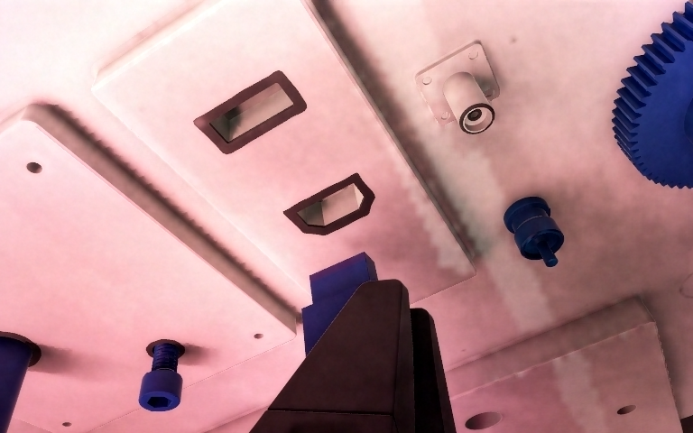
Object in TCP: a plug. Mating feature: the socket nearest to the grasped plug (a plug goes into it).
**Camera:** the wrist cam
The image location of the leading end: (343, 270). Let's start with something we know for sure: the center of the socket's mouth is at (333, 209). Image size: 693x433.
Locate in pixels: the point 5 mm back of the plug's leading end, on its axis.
(345, 286)
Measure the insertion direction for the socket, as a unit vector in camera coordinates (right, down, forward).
[-0.14, -0.68, 0.72]
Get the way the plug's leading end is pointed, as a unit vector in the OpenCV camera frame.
[-0.13, -0.75, 0.65]
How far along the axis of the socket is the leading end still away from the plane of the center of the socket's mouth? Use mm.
15.6 mm
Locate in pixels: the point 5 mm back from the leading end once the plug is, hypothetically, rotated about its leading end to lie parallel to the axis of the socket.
(346, 285)
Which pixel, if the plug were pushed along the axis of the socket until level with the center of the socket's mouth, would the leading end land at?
(336, 229)
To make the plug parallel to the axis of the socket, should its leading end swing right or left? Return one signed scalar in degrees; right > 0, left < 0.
-1
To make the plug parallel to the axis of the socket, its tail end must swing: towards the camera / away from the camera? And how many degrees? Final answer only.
5 degrees towards
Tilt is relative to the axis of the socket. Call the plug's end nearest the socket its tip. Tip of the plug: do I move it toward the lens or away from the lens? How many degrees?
Away from the lens, 5°
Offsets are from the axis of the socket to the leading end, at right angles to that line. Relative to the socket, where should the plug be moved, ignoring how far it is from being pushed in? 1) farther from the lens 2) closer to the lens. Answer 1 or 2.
2
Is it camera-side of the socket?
No.
